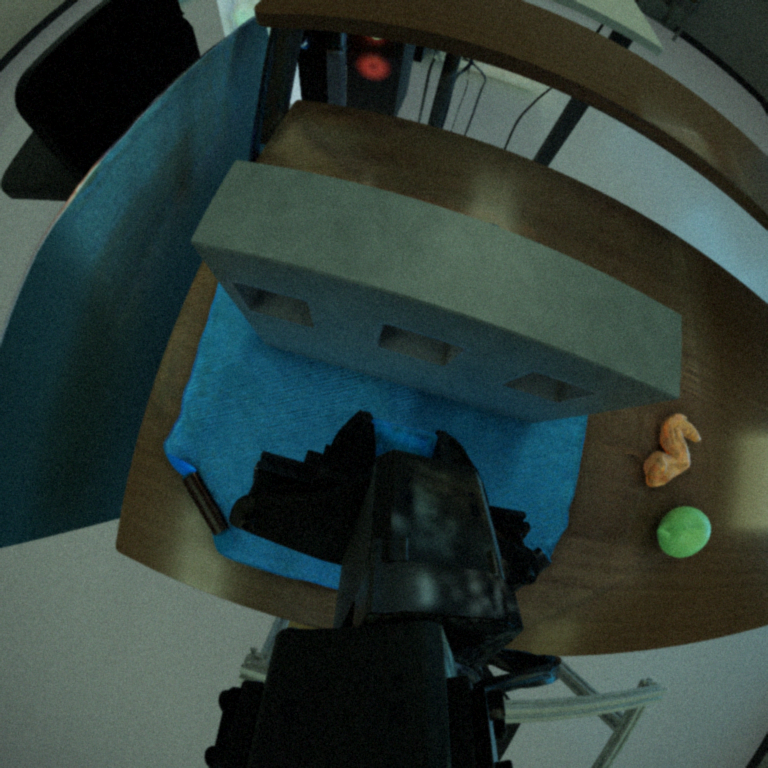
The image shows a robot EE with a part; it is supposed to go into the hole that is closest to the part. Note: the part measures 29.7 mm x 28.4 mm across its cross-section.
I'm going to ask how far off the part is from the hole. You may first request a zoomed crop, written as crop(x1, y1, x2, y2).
crop(270, 330, 490, 550)
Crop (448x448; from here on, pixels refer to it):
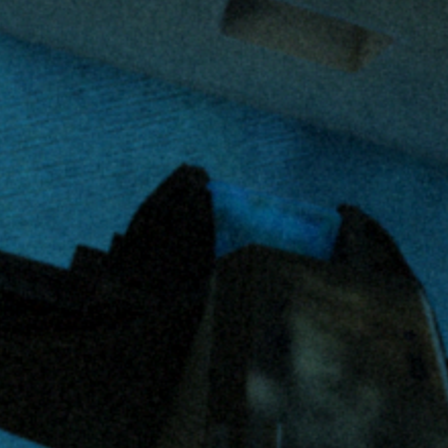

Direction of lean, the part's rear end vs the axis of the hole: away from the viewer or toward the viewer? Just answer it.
Away

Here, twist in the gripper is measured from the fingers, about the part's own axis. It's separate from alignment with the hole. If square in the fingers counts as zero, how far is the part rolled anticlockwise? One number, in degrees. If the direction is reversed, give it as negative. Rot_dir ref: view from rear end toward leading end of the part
-1

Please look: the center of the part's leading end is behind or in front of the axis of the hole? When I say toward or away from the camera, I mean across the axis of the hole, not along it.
Behind

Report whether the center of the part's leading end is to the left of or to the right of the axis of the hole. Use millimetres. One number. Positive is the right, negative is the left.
1.7

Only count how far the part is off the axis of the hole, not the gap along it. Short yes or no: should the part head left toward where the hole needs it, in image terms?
Yes

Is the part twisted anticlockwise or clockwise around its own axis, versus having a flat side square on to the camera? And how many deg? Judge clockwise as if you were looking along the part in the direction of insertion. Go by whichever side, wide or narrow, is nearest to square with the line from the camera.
10 degrees clockwise

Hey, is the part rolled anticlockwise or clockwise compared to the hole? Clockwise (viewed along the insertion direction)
Clockwise
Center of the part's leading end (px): (265, 192)
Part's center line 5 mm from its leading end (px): (259, 215)
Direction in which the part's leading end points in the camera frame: [0.26, -0.96, 0.08]
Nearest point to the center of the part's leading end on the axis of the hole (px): (258, 187)
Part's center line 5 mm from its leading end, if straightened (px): (259, 215)
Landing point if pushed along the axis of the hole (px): (304, 47)
